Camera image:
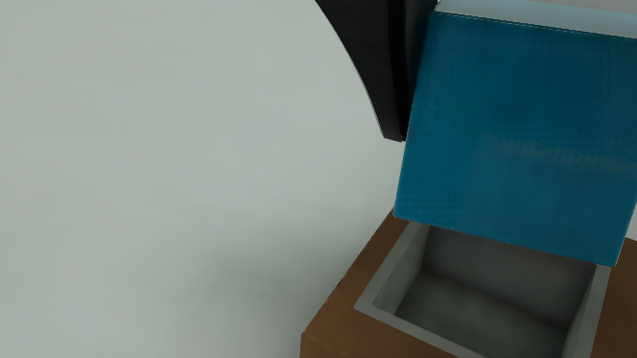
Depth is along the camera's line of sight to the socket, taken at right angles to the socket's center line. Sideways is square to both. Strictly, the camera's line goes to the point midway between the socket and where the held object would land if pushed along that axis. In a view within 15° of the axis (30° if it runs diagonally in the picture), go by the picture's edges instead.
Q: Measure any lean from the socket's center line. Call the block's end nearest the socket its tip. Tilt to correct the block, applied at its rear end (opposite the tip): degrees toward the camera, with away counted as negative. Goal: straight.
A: 14.1°
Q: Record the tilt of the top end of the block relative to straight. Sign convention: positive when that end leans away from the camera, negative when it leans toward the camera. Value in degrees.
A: 14.1°
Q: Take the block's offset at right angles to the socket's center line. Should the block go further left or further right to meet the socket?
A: right
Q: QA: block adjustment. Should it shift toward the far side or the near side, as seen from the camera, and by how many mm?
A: Near side, 0.8 mm
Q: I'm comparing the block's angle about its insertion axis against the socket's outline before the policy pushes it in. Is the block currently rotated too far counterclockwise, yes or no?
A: Yes.
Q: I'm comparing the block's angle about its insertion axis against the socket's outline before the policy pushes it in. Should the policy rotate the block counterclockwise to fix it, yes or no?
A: No.
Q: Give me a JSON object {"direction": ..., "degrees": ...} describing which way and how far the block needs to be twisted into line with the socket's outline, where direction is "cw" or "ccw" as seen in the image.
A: {"direction": "cw", "degrees": 11.6}
